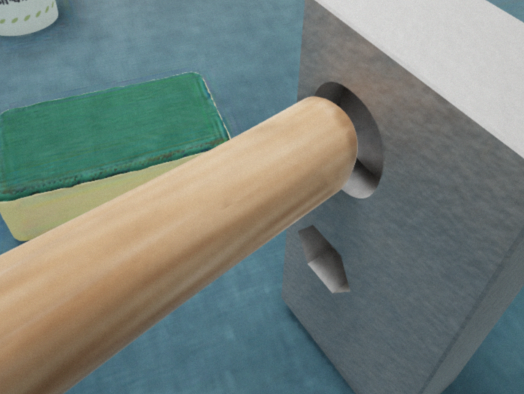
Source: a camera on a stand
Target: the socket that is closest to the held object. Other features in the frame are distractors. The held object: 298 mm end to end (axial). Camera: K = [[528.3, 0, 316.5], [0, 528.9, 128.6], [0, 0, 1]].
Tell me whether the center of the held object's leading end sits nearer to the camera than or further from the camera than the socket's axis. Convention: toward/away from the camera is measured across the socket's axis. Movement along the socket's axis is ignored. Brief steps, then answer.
Leading end at x=323, y=144, socket at x=343, y=142
Gap along the axis ≈ 4.2 mm
Pushed straight in, it lands at x=336, y=137
Its miss has a component of 4.0 px further from the camera
Scale that way ≈ 2.07 px/mm
Offset = 4.0 / 2.07 = 1.9 mm
So: further
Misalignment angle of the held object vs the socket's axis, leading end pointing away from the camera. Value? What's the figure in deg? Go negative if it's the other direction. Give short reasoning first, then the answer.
If it were straight, the held object would be seen about 61° from end-on
It's seen about 45° from end-on
Its rear end leans 61 - 45 = 16° nearer to the camera, so its leading end points further from the camera
So: 16
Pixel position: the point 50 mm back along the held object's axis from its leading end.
x=155, y=249
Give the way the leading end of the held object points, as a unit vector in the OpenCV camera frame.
[0.61, -0.35, 0.71]
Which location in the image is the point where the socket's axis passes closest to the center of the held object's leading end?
x=330, y=149
